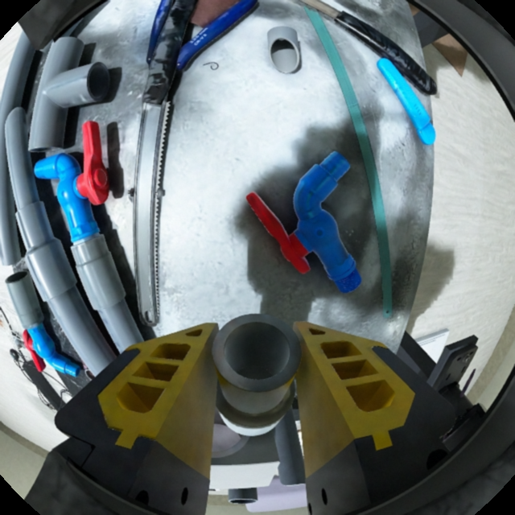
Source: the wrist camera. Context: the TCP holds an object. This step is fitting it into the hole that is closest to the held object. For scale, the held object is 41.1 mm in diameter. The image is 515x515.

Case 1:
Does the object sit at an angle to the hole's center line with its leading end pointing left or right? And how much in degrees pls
2.9° right
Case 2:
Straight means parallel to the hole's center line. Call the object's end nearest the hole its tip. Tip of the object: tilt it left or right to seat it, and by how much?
Left by 2.9°
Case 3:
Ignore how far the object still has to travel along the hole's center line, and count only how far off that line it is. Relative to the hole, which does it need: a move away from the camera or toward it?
toward
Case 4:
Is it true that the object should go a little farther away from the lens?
No
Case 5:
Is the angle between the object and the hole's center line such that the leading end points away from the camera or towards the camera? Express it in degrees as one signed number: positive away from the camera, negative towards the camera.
21.7
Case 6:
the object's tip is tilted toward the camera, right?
no
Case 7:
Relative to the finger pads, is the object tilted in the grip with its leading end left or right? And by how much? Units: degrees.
3.2° left
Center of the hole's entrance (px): (212, 424)
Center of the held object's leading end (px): (251, 406)
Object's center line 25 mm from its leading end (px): (252, 396)
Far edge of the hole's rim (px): (214, 399)
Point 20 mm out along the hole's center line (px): (210, 407)
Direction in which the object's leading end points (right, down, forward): [-0.05, 0.76, 0.64]
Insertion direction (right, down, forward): [-0.08, 0.95, 0.31]
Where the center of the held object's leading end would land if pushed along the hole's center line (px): (250, 414)
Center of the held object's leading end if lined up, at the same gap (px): (211, 416)
